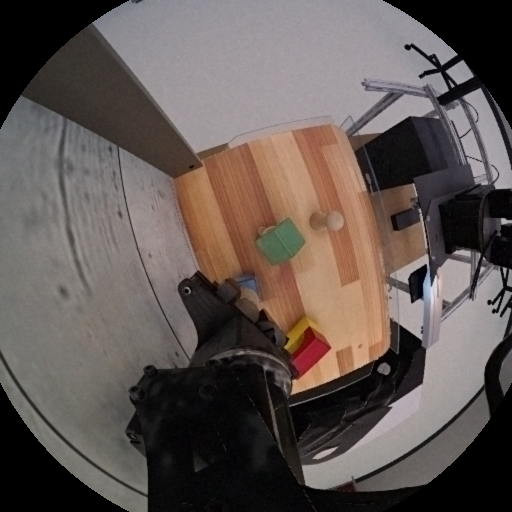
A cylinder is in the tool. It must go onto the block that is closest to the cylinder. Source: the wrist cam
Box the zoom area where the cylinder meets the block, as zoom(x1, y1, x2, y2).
zoom(190, 240, 290, 340)
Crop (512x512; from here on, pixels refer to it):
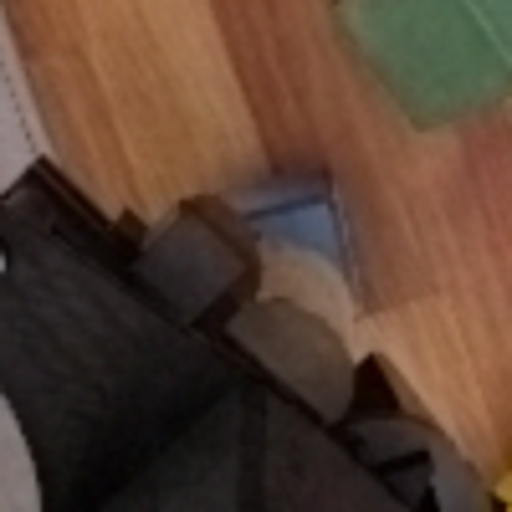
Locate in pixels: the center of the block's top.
[284, 273]
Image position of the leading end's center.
[273, 311]
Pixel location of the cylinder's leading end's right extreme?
[351, 317]
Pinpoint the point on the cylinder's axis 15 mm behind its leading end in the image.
[268, 344]
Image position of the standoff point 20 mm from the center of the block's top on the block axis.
[282, 306]
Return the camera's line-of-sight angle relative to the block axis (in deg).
20°
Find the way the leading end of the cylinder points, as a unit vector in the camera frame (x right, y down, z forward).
[0.00, -0.16, 0.99]
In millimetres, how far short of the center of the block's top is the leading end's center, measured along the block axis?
Hard to tell from this far: roughly 20 to 43 mm. A closer look would settle it.
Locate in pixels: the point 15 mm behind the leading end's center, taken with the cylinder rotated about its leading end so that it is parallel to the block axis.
[271, 343]
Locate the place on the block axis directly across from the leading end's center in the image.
[281, 329]
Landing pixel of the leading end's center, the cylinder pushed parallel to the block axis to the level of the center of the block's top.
[278, 257]
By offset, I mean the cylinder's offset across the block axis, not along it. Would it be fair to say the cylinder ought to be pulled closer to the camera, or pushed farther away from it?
pushed
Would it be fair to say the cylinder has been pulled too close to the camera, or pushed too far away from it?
pulled
